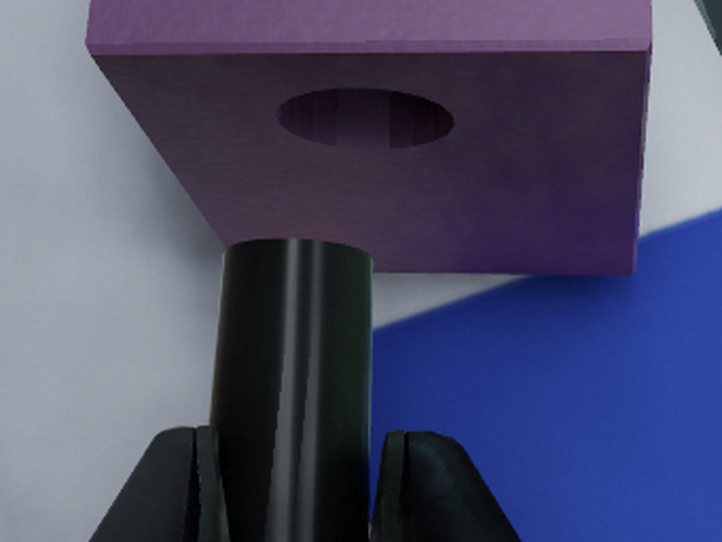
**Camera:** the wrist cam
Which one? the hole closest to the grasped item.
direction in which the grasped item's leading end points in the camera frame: [0.05, -0.91, 0.41]
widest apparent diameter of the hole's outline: 180 px
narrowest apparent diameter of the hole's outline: 62 px
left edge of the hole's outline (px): x=275, y=115
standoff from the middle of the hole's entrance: 8.8 mm
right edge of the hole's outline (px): x=454, y=124
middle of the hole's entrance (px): x=364, y=120
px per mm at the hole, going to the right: 16.1
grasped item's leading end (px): x=298, y=256
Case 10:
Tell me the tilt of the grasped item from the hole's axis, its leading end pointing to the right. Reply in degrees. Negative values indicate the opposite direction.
0
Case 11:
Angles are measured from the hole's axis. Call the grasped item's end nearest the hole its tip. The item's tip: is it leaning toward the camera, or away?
toward
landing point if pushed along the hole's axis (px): x=306, y=118
